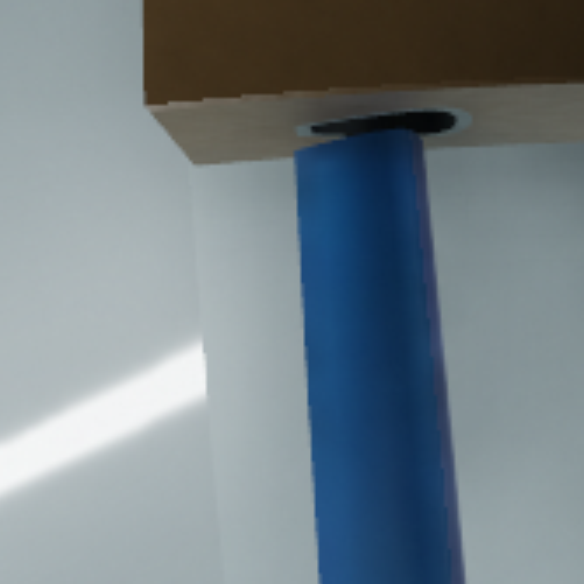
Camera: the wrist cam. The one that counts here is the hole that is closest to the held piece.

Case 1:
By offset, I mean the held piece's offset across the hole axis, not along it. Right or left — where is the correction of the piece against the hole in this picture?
Right
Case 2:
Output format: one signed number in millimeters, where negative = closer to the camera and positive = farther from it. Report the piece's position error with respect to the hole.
-2.2
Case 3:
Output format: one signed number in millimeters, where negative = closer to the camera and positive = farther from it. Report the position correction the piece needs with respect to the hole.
2.2
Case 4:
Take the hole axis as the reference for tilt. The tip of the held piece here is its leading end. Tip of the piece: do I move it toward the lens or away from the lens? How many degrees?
Toward the lens, 15.4°
